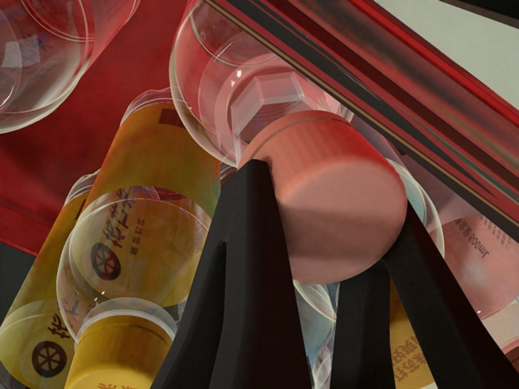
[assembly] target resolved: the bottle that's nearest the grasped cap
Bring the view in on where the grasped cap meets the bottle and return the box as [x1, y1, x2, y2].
[200, 30, 440, 270]
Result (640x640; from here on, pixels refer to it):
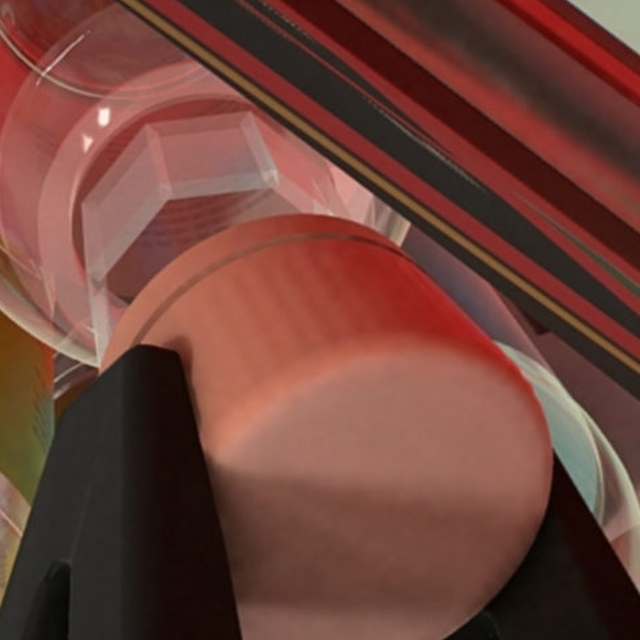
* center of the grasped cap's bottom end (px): (272, 384)
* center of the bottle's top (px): (229, 308)
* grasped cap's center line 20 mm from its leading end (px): (372, 524)
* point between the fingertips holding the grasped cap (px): (302, 406)
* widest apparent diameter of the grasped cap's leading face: 368 px
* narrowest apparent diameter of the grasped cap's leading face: 294 px
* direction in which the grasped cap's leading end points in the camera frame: [-0.28, -0.51, 0.81]
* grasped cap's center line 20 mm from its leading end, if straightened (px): (313, 512)
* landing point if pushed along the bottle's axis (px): (264, 358)
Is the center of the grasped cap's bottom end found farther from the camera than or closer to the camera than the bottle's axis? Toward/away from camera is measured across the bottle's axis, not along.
farther
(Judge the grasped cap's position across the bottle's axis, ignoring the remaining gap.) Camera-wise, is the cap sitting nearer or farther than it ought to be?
farther
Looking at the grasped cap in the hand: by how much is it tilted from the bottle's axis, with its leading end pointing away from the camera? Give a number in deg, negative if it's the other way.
-7.6
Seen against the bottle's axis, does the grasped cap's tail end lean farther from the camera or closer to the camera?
farther
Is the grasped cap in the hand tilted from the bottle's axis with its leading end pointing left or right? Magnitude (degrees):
left, 10.6°
